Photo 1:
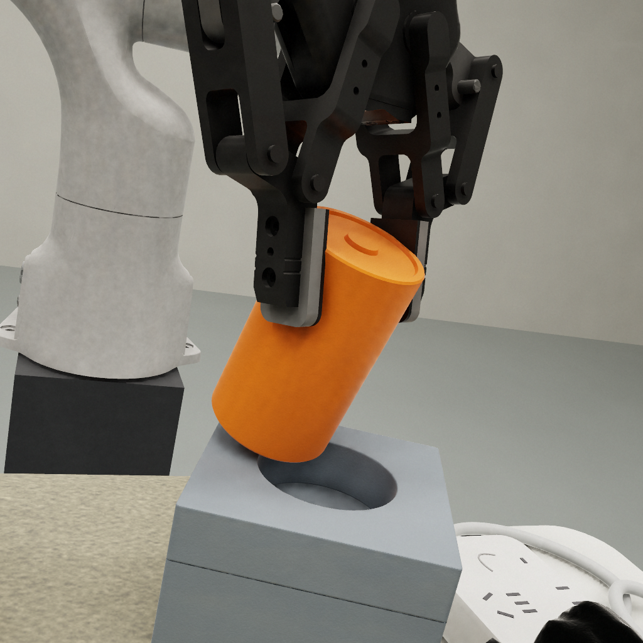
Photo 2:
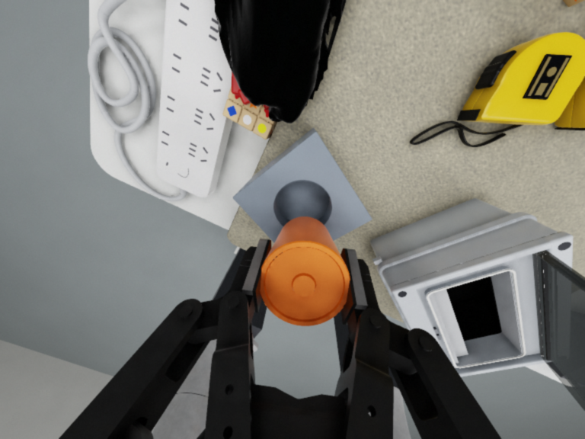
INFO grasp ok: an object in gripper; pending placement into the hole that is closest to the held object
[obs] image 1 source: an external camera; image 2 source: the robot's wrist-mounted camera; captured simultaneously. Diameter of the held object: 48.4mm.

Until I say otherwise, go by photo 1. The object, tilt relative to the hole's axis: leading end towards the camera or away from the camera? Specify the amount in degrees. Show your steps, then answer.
If it were straight, the object would be seen about 67° from end-on
It's seen about 56° from end-on
Its rear end leans 67 - 56 = 11° towards the camera, so its leading end points away from the camera
Answer: Away, 11 degrees
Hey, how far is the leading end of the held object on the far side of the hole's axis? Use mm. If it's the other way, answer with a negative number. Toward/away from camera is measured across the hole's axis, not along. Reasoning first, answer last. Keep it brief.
Photo 1: leading end at (270, 418), hole at (327, 471)
Photo 2: leading end at (304, 241), hole at (302, 208)
Let g be the gap along the axis, d the offset away from photo 1's camera, and s the offset to the right in photo 1
s ≈ -25.6 mm
In photo 1 it looks 14.3 mm out along the axis: 0.9 g + 0.44 d + 0.02 s = 14.3
In photo 2 it looks 3.9 mm across the axis (right is positive): -0.77 d - 0.64 s = 3.9
Solving: g = 8.5 mm, d = 16.2 mm
Answer: 16.2
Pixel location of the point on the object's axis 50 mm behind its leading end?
(324, 314)
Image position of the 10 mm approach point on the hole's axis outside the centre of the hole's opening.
(333, 447)
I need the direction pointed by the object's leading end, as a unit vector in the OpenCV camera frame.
[-0.42, 0.80, 0.43]
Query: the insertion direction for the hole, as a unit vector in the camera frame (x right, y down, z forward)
[-0.21, 0.94, 0.26]
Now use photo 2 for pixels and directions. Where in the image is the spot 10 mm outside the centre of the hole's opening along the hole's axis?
(302, 213)
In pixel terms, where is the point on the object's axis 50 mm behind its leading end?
(304, 262)
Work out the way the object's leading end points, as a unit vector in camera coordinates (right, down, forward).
[0.06, -0.17, 0.98]
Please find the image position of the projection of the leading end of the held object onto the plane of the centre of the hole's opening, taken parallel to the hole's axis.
(304, 236)
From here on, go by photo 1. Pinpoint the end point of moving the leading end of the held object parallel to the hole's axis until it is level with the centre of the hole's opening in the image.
(265, 438)
